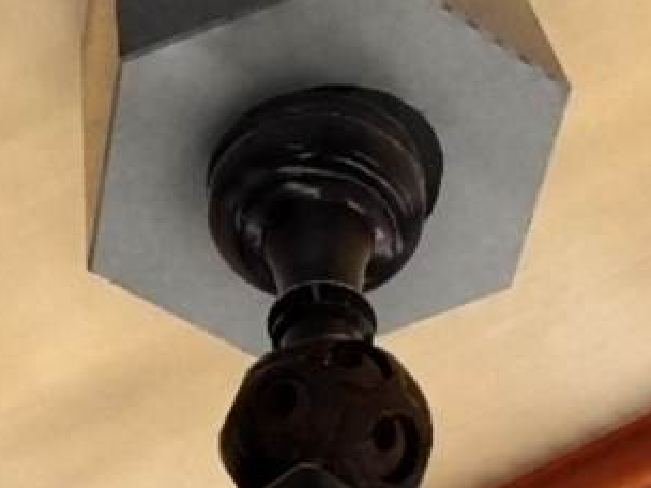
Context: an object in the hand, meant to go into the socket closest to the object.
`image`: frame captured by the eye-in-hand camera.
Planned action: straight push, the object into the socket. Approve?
No. Tilt the object's back end 7° right and 2° away from the camera, pivoting on its leading end. Shift the object 1 mm right and 3 mm away from the camera. Then guide it straight in.
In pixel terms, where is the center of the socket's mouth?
(327, 182)
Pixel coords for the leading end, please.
(314, 175)
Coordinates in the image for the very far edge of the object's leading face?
(334, 258)
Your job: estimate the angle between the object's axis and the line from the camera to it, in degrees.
39°
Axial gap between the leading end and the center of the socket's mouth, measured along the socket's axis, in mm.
2 mm
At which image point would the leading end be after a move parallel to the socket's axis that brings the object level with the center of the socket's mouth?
(312, 166)
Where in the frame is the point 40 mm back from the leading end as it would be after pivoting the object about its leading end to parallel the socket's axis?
(371, 417)
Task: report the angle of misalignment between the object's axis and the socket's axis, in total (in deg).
8°
